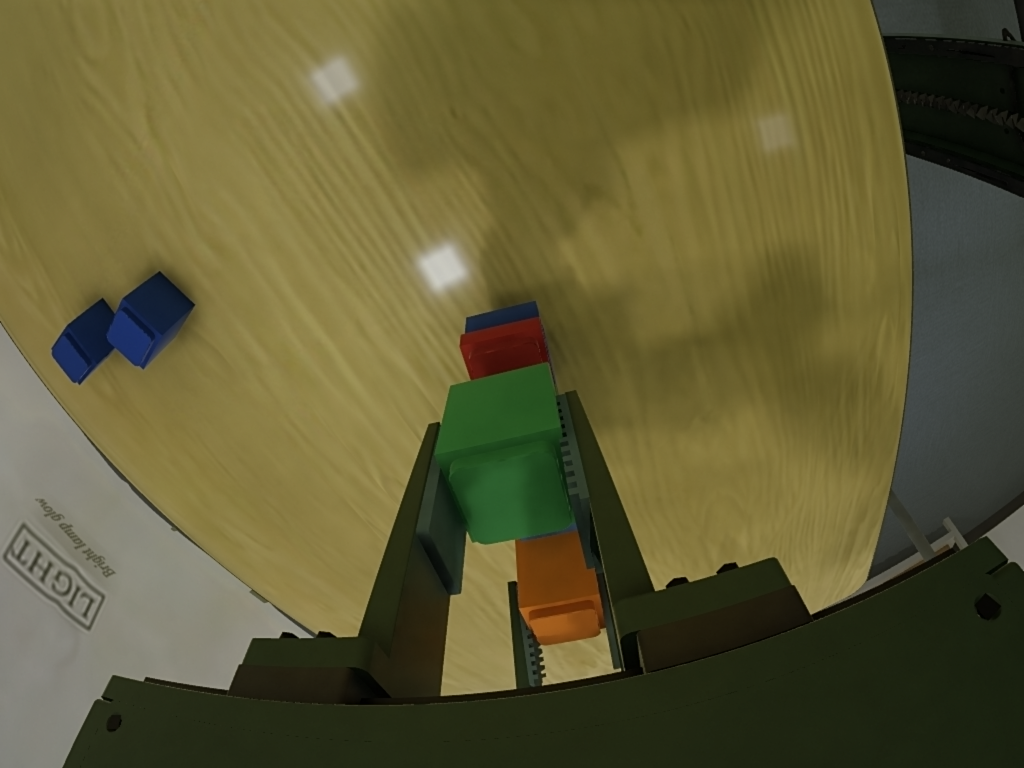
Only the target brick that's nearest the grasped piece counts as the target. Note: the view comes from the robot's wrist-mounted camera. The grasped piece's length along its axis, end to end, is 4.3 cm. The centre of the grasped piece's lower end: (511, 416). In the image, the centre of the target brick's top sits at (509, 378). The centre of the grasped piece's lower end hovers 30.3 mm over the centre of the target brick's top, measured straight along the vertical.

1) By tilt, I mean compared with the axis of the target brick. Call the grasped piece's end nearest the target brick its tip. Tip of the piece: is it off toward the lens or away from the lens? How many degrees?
Away from the lens, 7°
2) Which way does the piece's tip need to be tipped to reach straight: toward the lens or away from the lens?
Toward the lens, by 7°.
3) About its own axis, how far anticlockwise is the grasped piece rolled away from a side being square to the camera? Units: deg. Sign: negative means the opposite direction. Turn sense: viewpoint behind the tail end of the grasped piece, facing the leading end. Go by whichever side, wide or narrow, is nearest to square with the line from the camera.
14
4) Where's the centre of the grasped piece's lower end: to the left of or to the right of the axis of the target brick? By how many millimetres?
0.4 mm left
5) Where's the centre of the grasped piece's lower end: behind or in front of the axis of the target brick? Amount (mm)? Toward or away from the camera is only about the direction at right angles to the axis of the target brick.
4.8 mm in front
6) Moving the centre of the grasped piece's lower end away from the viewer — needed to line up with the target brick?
yes
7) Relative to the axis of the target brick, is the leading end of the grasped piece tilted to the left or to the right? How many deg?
1 degree right
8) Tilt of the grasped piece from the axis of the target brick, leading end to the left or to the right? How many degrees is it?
1 degree right
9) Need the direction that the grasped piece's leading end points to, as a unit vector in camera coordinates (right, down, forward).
[-0.01, -0.44, 0.90]
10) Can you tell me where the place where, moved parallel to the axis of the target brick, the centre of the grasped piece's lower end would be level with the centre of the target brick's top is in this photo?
(508, 367)
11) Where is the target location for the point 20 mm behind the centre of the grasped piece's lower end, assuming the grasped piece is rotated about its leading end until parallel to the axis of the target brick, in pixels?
(513, 457)
